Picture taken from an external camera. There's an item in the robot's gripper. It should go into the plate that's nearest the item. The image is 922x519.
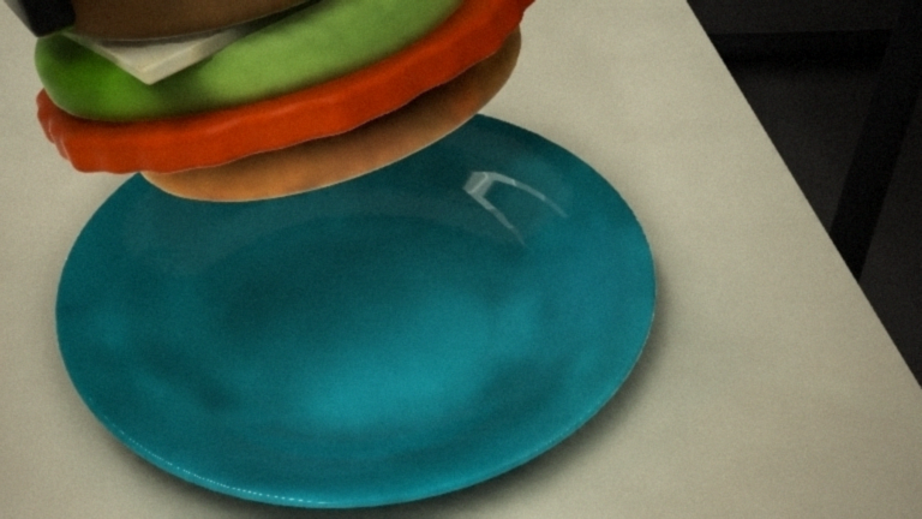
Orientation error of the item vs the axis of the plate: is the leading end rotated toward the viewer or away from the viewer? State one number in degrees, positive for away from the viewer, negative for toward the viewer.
-11.9
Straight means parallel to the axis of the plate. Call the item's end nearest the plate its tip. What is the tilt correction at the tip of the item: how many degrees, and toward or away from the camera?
11.9° away from the camera
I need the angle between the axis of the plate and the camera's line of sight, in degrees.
51.2
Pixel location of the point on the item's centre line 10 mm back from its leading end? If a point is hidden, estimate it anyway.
(313, 52)
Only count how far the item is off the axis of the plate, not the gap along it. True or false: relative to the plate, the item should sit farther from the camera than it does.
True
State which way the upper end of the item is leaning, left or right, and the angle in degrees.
Left, 16.7 degrees
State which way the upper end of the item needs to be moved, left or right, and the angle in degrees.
Right, 16.7 degrees
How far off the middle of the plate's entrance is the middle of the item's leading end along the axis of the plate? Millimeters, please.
35.0 mm
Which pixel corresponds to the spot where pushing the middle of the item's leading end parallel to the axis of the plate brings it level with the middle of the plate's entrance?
(343, 289)
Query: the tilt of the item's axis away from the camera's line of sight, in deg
69.2
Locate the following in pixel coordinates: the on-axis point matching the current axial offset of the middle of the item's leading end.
(342, 108)
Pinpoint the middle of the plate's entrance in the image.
(350, 286)
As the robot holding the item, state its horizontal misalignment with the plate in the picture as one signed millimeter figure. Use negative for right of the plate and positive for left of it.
+1.1 mm
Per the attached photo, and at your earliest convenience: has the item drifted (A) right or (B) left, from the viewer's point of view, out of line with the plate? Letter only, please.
B
